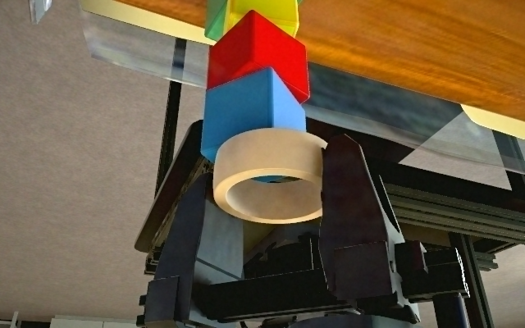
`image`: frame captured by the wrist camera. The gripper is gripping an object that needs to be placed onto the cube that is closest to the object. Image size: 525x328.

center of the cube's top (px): [256, 163]
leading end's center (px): [275, 160]
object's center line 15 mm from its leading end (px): [276, 200]
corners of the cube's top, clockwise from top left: [198, 154], [272, 130], [310, 172], [243, 189]
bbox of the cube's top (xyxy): [198, 130, 310, 189]
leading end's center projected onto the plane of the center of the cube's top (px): [275, 154]
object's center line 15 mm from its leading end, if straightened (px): [276, 199]

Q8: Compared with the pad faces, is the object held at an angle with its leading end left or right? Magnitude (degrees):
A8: 0°

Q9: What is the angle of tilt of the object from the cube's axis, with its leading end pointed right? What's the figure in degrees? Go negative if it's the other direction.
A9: 1

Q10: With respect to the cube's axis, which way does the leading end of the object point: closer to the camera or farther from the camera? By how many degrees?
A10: 0°

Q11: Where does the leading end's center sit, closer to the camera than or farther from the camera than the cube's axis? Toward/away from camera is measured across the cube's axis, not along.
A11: closer
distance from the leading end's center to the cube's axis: 9.3 mm
